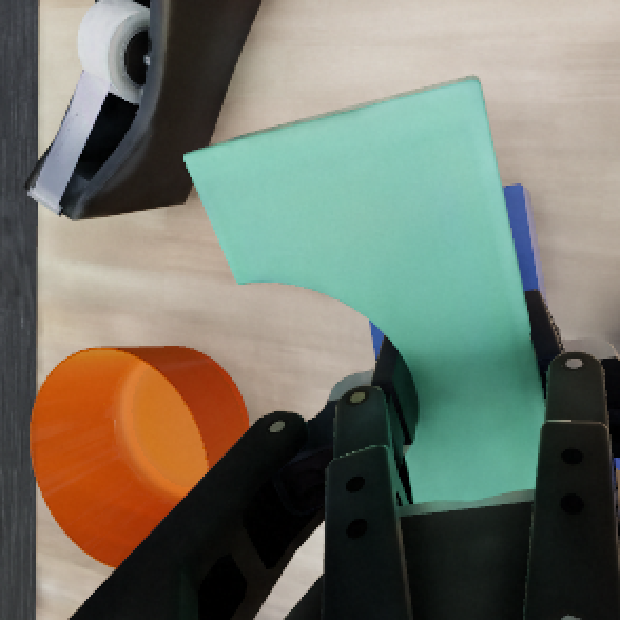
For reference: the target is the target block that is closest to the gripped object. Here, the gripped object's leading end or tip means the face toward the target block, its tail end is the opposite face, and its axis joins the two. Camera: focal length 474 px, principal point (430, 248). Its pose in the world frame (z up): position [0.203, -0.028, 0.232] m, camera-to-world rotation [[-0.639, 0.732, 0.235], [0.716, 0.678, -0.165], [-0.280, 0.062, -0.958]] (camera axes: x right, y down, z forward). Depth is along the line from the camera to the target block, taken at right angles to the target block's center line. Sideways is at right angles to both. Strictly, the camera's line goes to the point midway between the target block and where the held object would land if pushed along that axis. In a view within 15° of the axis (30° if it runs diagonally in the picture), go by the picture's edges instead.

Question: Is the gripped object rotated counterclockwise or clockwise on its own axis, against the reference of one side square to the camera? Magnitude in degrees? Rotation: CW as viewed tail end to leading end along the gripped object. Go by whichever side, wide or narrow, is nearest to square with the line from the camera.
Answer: Counterclockwise, 24°

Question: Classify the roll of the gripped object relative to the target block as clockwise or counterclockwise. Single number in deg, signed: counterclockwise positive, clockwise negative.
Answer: 1

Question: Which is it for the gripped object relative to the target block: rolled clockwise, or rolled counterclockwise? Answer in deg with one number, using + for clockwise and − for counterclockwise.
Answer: -1

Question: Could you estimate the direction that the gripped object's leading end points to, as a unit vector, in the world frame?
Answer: [-0.10, -0.35, -0.93]

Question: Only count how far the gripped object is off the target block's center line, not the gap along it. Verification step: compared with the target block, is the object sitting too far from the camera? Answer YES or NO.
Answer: YES

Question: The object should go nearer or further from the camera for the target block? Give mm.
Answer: Nearer, 4.7 mm.

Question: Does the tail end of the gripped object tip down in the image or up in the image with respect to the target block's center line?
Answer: Down

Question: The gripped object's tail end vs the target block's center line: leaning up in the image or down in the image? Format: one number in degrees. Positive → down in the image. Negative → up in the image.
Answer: 21

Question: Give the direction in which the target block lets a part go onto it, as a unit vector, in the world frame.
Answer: [0.00, 0.00, -1.00]

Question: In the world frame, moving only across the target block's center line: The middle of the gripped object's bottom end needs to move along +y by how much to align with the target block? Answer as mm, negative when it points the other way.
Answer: -3.7

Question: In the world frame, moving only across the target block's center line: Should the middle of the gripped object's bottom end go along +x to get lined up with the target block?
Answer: No
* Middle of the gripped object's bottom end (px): (419, 318)
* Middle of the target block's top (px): (446, 286)
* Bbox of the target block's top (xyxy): [350, 181, 551, 380]
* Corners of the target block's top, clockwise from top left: (350, 213), (522, 181), (551, 367), (377, 380)
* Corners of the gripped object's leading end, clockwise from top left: (245, 133), (479, 72), (557, 464), (378, 487)
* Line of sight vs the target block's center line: 17°
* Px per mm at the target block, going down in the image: 2.4
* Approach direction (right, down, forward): [0.28, -0.06, 0.96]
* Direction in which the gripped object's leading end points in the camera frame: [0.07, -0.36, 0.93]

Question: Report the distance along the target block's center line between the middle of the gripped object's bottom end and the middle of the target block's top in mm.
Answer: Unclear at this size: roughly 17 to 39 mm. A closer look would help.
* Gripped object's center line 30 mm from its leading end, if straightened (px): (389, 338)
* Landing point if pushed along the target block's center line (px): (443, 302)
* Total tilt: 21°
